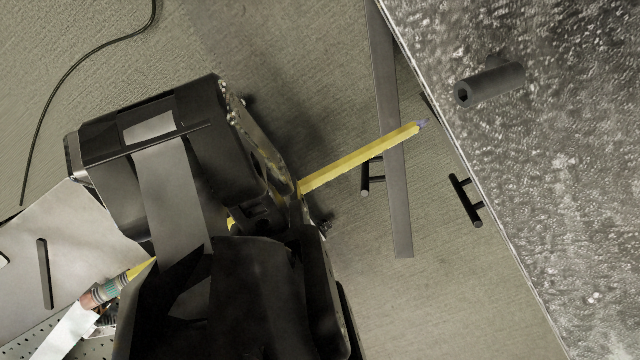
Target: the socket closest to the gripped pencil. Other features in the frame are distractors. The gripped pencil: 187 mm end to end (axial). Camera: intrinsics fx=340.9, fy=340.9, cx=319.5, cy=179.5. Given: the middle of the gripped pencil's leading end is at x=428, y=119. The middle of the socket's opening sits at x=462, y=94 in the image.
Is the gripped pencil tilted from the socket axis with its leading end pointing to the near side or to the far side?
far side

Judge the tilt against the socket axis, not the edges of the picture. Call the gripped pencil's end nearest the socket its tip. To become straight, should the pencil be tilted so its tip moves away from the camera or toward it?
It should be tilted so its tip moves toward the camera.

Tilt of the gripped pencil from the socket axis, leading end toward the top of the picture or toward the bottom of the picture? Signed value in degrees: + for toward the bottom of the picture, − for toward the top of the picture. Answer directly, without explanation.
-6

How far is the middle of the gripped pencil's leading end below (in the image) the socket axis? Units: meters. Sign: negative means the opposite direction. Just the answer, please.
+0.006

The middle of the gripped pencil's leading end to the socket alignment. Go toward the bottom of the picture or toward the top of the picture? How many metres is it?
0.006 m up
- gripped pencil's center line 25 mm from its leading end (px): x=393, y=138
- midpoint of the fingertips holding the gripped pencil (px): x=280, y=198
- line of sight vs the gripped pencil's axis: 54°
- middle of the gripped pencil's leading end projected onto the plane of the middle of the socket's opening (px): x=466, y=104
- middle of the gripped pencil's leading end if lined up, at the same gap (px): x=424, y=108
